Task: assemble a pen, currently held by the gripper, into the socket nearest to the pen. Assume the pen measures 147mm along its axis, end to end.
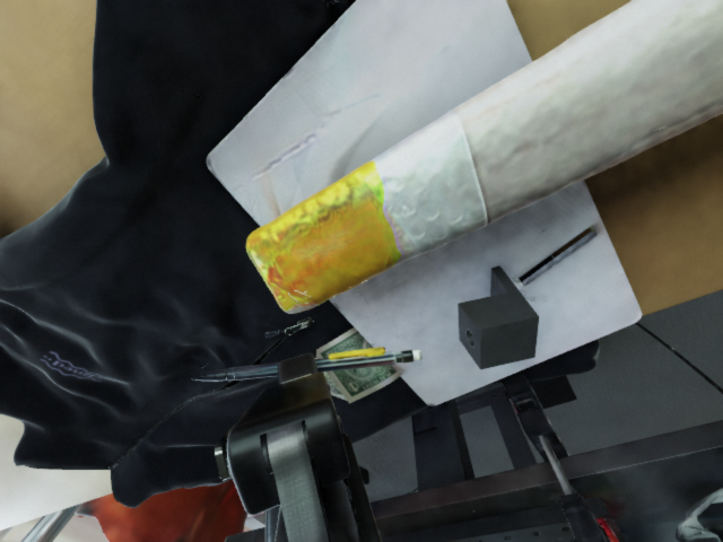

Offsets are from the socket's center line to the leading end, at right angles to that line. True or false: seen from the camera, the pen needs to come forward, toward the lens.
True

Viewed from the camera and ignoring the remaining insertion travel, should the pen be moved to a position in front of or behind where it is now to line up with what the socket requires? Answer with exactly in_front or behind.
in_front

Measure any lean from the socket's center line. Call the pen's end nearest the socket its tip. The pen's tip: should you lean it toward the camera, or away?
away

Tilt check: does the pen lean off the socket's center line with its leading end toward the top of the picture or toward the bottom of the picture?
Down

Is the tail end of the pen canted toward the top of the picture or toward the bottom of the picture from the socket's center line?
Up

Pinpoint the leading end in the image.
x=421, y=354

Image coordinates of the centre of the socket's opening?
x=470, y=338

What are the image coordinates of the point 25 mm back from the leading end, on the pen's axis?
x=381, y=359

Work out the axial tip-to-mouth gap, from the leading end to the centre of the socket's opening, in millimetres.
31.5

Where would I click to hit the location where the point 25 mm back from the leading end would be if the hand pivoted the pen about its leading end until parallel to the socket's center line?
x=382, y=363

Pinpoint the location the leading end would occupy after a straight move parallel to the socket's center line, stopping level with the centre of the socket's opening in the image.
x=469, y=343
